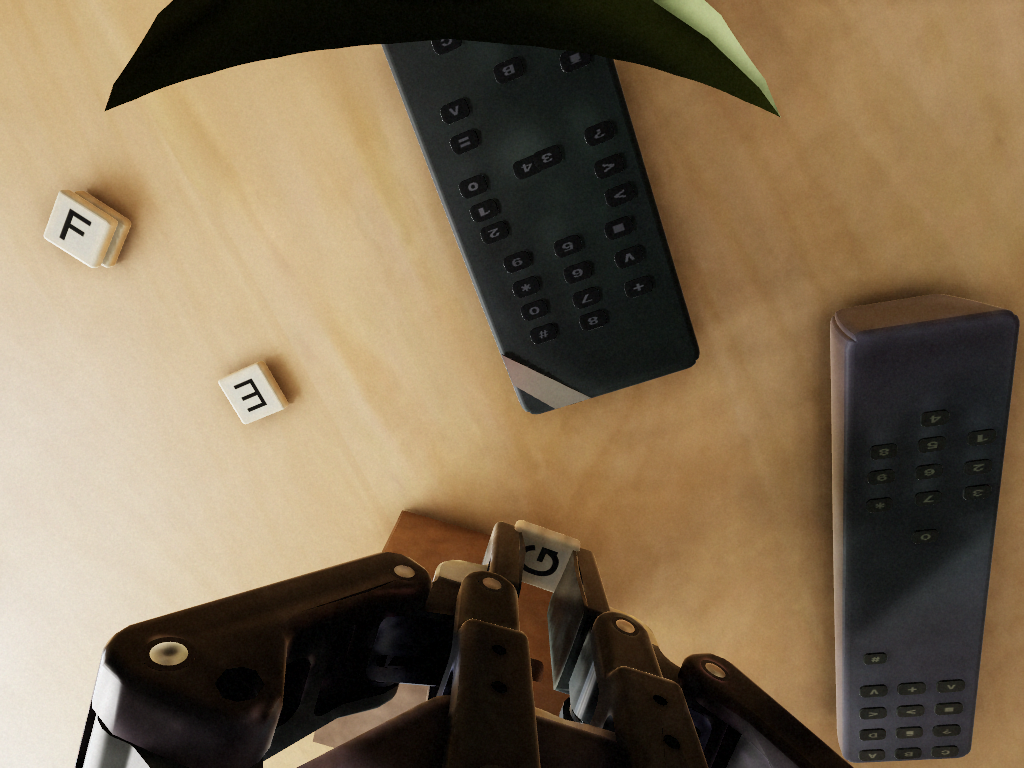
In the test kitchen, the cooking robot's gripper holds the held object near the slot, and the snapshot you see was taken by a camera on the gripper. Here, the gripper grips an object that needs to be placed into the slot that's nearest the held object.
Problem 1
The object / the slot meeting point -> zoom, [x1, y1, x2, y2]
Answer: [390, 500, 620, 730]
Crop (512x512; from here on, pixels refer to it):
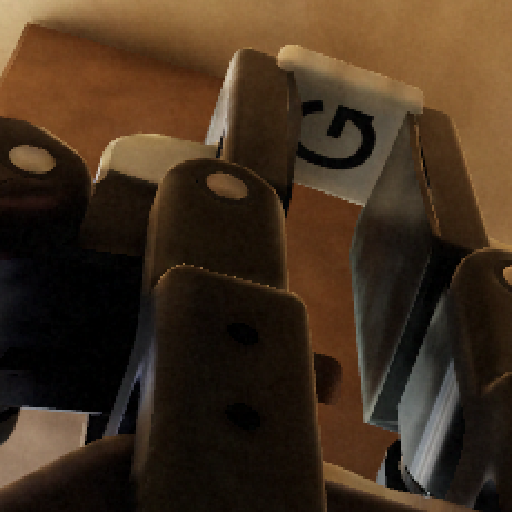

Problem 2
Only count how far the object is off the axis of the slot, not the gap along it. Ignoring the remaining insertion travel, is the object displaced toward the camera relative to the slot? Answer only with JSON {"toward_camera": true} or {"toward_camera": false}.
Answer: {"toward_camera": false}

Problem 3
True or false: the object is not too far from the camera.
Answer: False

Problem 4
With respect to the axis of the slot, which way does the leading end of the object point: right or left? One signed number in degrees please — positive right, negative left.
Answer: -4

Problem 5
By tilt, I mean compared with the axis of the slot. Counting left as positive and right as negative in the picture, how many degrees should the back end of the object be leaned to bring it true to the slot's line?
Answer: 4°

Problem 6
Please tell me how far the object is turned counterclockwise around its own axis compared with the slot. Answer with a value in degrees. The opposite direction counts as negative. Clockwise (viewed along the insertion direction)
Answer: -1

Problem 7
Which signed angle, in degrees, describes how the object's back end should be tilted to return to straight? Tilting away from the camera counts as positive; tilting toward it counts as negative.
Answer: +6°

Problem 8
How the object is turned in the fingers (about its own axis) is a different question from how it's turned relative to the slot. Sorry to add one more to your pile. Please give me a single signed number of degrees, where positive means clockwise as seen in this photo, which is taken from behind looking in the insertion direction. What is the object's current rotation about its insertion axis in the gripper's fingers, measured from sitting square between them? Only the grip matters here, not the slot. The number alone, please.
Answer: 2

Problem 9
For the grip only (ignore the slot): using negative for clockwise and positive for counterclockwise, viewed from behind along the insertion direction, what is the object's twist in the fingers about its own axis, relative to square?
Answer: -2°

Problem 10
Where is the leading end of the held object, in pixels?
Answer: (307, 178)

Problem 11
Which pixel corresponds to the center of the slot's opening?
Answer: (258, 359)

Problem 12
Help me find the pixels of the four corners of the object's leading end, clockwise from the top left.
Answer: (241, 143), (377, 190), (374, 214), (236, 165)

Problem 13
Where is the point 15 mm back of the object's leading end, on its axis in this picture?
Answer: (344, 94)

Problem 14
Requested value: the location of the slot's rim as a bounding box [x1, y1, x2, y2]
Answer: [170, 313, 342, 408]

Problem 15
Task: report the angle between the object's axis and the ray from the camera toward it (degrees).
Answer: 47 degrees

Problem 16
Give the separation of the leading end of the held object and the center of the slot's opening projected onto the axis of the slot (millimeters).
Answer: 25.4 mm

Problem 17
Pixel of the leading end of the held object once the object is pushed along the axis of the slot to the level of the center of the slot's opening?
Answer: (256, 325)

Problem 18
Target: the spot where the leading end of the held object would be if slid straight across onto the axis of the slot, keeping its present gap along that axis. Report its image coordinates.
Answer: (311, 210)
